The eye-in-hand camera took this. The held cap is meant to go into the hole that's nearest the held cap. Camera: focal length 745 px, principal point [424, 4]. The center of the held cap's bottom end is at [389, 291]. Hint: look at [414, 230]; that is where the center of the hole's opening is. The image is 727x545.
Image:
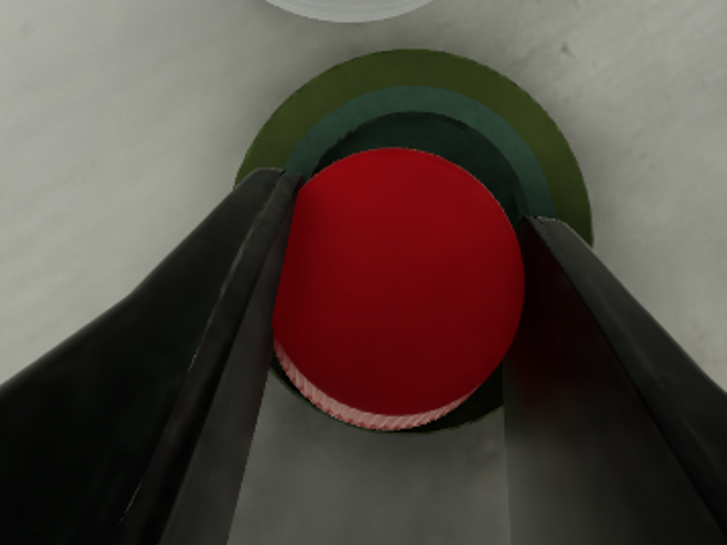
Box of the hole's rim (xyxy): [293, 111, 530, 360]
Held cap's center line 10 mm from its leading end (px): [397, 269]
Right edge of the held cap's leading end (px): [507, 290]
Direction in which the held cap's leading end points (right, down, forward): [-0.13, 0.57, 0.81]
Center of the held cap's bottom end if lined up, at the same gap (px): [421, 233]
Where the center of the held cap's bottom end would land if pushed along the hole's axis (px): [384, 282]
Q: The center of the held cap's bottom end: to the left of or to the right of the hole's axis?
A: Left
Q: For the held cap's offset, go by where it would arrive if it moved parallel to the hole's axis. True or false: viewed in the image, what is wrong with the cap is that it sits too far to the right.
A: False
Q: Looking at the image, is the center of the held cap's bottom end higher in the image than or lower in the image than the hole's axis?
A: Lower
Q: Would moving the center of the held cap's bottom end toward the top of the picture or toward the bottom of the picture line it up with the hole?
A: Up
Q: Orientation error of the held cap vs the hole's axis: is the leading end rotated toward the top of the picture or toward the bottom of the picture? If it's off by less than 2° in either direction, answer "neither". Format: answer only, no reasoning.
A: Down
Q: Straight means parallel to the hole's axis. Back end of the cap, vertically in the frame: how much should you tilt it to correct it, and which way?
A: 20.5°, down
